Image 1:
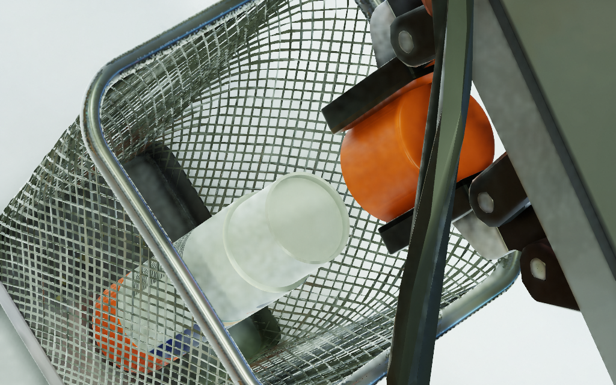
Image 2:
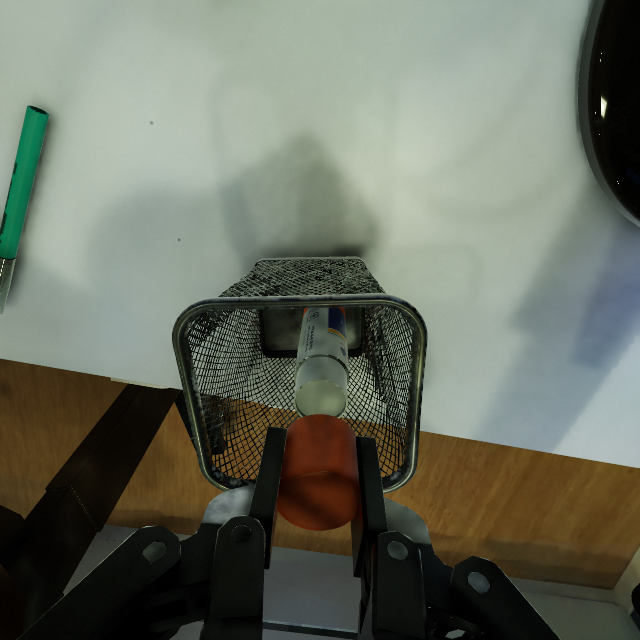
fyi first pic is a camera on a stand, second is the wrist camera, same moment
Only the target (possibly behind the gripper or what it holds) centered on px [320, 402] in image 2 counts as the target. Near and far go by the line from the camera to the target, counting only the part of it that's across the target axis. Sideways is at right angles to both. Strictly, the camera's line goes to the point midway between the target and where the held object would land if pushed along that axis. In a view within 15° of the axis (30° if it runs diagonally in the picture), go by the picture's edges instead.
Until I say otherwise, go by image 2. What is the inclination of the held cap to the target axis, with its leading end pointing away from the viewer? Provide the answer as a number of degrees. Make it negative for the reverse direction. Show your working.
If it were straight, the held cap would be seen about 42° from end-on
It's seen about 42° from end-on
Its back end leans 42 - 42 = 0°
=> 0
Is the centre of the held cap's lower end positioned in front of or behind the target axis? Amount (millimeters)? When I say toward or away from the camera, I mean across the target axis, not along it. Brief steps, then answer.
Image 2: leading end at [319, 444], target at [320, 402]
Image 1: leading end at [389, 169], target at [307, 217]
Let g be the gap along the axis, d the offset away from image 2's camera, and s the offset to the right in image 2
s ≈ 0.4 mm
In image 2 it looks 14.8 mm out along the axis: 0.6 g + 0.8 d = 14.8
In image 1 it looks 22.4 mm out along the axis: 0.58 g - 0.81 d - 0.05 s = 22.4
Solving: g = 31.5 mm, d = -5.1 mm
=> 5.1 mm in front
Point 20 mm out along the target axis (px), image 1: [349, 191]
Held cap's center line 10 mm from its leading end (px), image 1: [412, 155]
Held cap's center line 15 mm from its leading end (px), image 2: [318, 476]
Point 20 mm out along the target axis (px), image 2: [319, 433]
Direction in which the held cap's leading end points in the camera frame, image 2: [0.02, -0.42, 0.91]
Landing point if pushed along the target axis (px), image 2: [321, 392]
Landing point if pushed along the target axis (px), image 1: [323, 211]
